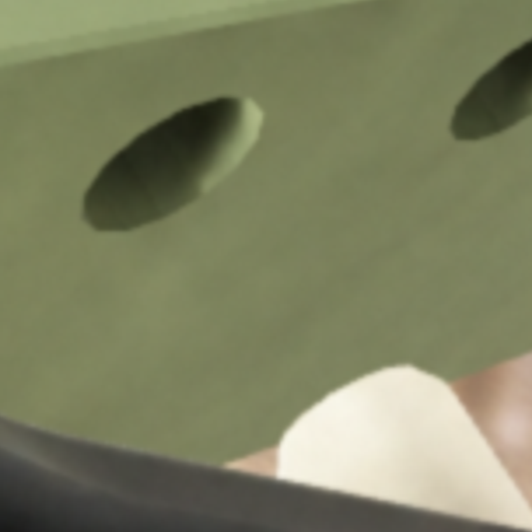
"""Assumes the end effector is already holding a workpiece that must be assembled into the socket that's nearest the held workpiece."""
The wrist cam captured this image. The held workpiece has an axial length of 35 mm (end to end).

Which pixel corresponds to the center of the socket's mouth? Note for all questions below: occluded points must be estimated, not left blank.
(173, 165)

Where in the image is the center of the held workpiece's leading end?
(341, 402)

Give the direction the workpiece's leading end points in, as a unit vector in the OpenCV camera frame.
[-0.54, -0.81, 0.22]

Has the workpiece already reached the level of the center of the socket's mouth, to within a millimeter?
no

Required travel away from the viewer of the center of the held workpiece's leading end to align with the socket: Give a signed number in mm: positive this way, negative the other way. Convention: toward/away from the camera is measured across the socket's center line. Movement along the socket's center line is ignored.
+2

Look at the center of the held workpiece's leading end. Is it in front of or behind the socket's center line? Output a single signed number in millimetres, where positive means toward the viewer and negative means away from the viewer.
+2

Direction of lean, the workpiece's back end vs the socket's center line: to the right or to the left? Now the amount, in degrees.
left, 1 deg
